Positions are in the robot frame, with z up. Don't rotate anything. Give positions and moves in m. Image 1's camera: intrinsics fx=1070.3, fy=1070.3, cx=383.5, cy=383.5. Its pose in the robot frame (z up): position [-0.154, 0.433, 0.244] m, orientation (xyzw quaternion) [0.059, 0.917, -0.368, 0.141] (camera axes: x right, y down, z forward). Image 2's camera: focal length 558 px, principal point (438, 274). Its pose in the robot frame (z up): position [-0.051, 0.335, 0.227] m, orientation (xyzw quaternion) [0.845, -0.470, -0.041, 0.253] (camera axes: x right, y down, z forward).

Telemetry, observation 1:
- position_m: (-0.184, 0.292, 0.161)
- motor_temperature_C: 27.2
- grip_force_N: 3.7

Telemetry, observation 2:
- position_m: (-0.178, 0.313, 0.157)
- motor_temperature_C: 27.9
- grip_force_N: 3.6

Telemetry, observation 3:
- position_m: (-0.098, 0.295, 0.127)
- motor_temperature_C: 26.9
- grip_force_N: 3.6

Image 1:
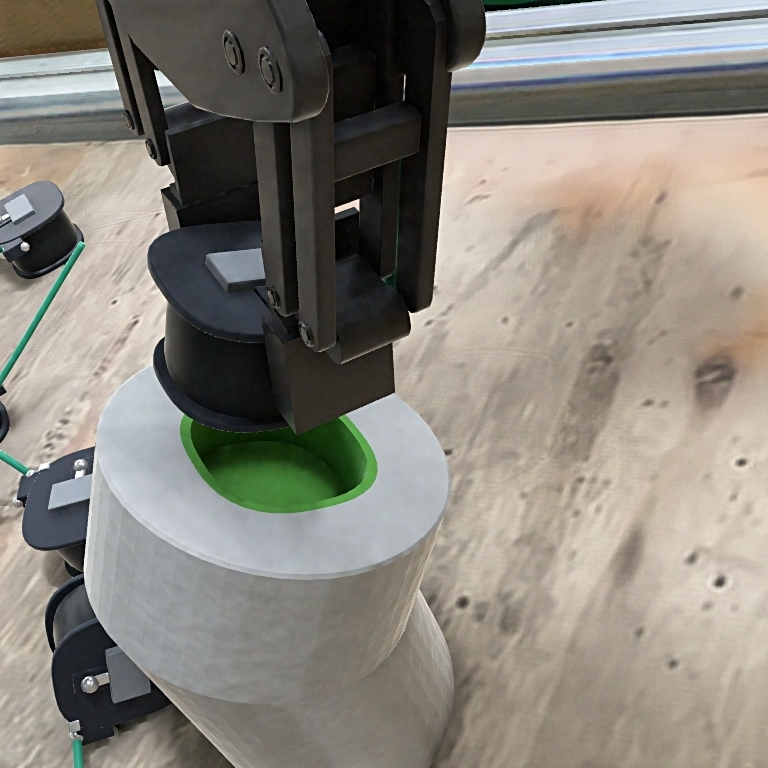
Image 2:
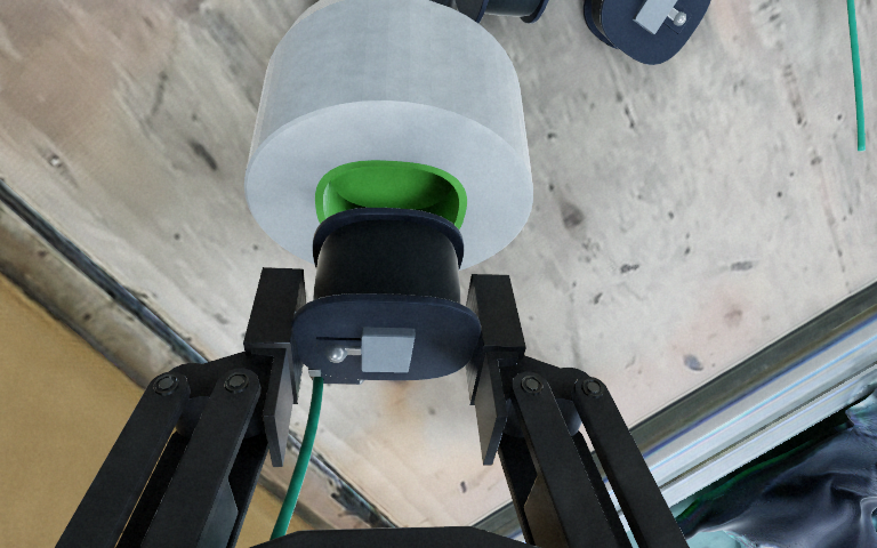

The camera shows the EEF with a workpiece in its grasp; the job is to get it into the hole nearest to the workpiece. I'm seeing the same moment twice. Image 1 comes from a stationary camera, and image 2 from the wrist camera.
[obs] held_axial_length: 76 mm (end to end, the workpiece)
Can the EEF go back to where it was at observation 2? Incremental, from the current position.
(-0.080, 0.018, 0.030)

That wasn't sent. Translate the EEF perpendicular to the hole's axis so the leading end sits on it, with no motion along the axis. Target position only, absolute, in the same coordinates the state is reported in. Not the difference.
(-0.105, 0.290, 0.121)
